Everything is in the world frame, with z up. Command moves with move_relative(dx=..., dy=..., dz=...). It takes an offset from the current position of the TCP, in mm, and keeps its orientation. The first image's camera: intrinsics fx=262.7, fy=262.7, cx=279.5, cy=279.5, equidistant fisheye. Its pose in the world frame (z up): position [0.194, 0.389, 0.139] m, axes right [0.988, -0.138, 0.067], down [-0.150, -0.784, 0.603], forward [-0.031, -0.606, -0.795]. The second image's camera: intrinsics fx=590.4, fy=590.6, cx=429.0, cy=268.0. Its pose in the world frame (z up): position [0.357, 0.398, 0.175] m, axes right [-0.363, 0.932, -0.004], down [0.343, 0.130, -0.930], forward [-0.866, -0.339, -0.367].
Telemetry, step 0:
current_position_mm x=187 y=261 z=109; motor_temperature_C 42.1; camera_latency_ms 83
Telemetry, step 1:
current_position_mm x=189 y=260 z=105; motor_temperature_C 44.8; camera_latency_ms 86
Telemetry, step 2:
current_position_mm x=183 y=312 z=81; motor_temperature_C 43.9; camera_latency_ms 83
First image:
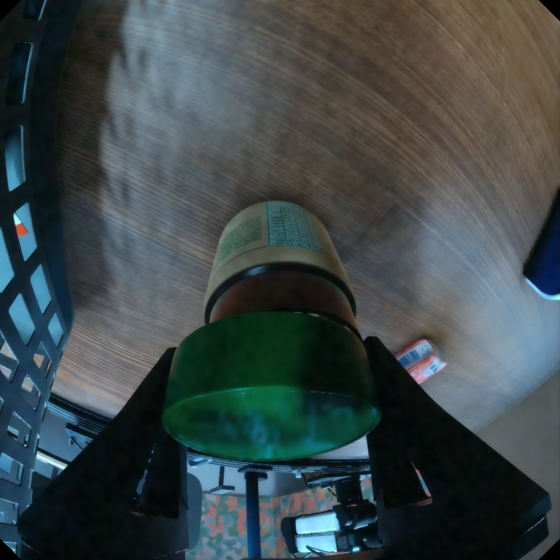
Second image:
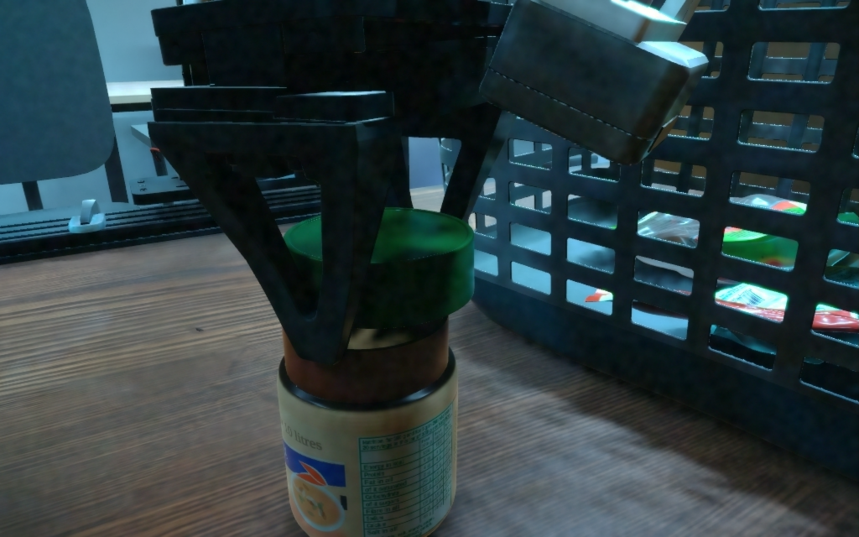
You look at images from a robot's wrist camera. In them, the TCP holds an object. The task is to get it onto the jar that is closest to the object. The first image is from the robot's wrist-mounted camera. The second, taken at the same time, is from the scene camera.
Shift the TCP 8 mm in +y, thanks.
move_relative(dx=0, dy=8, dz=0)

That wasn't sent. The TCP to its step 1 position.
move_relative(dx=6, dy=-52, dz=24)
